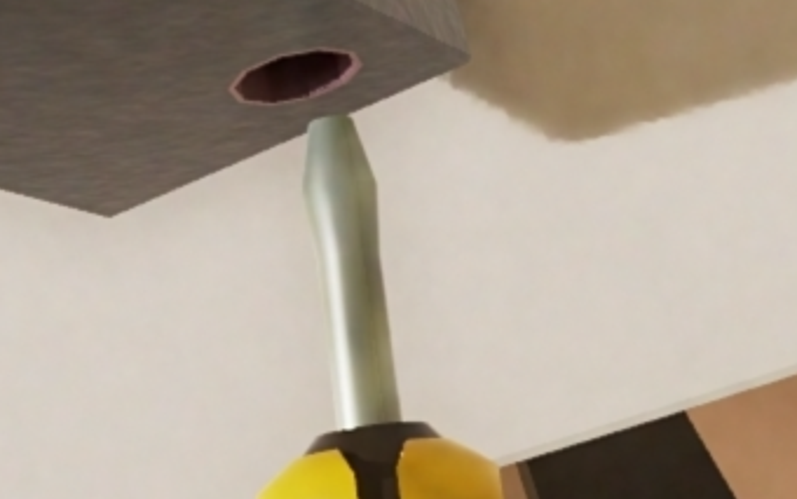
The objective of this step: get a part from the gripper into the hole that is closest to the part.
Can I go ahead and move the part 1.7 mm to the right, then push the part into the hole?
No. That move goes the wrong way. Tilt the part's rear end 6° to the right and 5° nearer to the camera, pivoting on its leading end. Shift the part 1.7 mm to the left. Then push it straight in.
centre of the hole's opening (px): (295, 77)
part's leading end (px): (331, 121)
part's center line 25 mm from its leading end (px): (377, 472)
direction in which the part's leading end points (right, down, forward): [-0.13, -0.97, 0.22]
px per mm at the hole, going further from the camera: 5.1
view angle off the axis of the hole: 69°
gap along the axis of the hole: 3.8 mm
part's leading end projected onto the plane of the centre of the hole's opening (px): (318, 72)
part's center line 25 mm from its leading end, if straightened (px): (415, 460)
